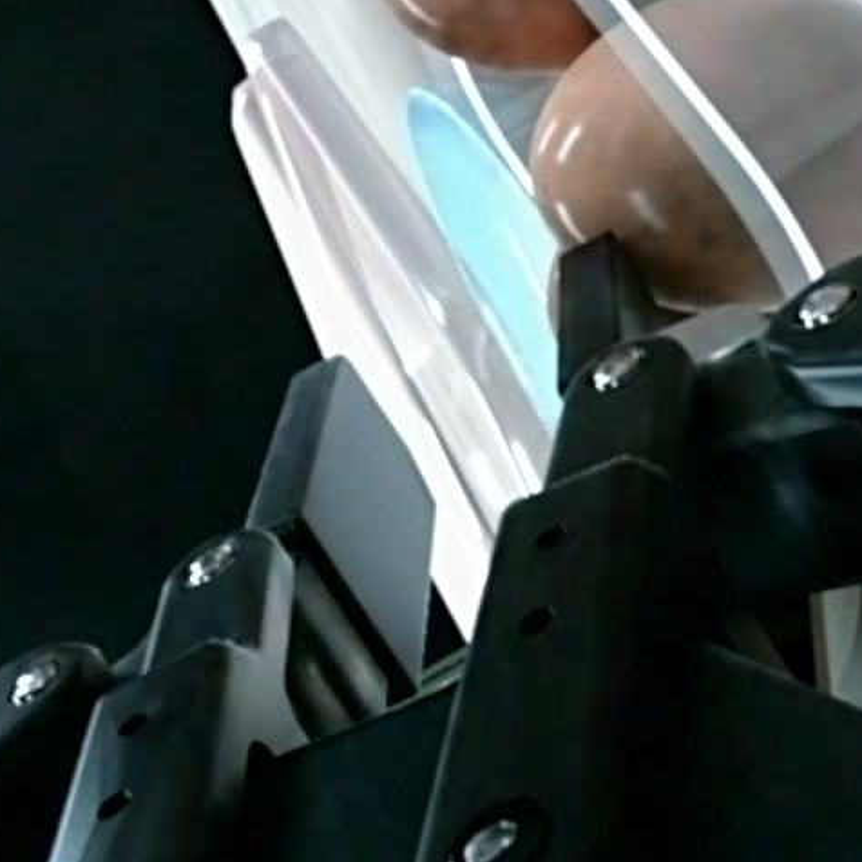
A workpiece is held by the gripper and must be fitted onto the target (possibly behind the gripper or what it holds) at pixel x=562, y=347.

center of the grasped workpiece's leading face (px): (464, 405)
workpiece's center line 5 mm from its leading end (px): (433, 421)
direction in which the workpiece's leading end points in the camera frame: [0.90, -0.41, 0.13]
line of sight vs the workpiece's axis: 83°
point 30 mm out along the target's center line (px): (380, 451)
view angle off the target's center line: 81°
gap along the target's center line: 16 mm
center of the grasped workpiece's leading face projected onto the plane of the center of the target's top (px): (563, 349)
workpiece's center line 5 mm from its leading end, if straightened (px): (434, 423)
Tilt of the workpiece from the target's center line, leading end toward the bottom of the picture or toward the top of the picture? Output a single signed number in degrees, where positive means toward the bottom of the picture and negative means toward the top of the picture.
3
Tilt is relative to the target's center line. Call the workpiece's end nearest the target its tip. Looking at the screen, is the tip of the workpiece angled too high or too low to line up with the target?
Too low
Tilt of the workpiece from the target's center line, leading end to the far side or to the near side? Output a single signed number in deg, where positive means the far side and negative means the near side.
3
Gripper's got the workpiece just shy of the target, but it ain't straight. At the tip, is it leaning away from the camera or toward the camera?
Away
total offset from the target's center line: 0 mm
